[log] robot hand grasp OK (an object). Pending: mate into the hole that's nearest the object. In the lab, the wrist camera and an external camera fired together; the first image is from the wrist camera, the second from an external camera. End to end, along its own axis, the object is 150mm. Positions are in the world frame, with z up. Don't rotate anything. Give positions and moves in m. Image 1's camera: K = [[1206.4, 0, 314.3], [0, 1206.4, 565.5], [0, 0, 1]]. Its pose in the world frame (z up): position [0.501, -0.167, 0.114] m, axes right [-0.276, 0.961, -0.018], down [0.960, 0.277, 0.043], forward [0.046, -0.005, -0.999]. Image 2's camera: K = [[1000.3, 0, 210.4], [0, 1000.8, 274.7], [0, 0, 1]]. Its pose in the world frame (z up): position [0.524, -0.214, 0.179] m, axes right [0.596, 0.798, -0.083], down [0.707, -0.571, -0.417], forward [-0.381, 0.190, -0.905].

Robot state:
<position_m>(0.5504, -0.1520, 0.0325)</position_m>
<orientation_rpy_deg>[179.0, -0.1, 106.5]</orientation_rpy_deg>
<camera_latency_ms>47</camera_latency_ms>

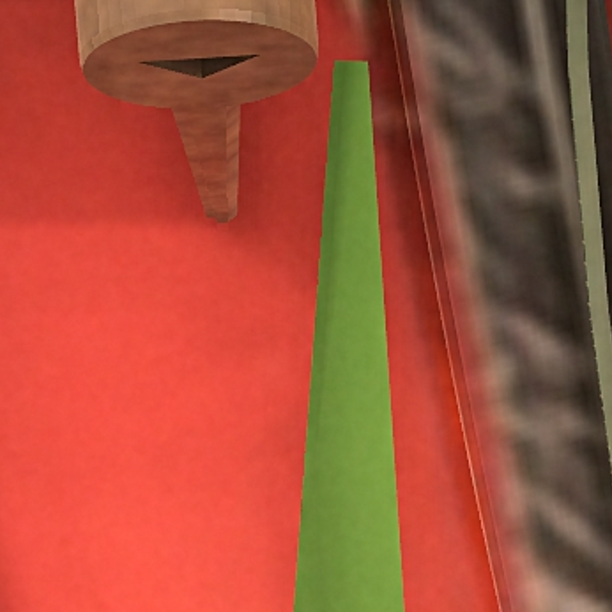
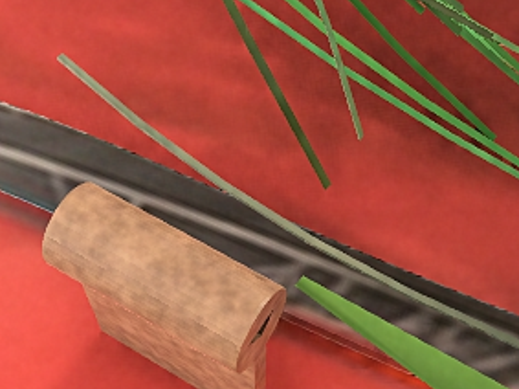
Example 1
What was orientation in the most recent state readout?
[179.0, -0.1, 106.5]

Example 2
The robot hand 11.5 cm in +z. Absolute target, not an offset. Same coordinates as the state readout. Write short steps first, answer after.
Now at (0.5504, -0.1520, 0.0325)
Move by (0.0000, 0.0000, 0.1150)
x: 0.5504 + 0.0000 = 0.5504
y: -0.1520 + 0.0000 = -0.1520
z: 0.0325 + 0.1150 = 0.1475
Answer: (0.5504, -0.1520, 0.1475)

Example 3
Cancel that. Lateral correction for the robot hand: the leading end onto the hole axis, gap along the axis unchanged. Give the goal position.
(0.5537, -0.1609, 0.0309)
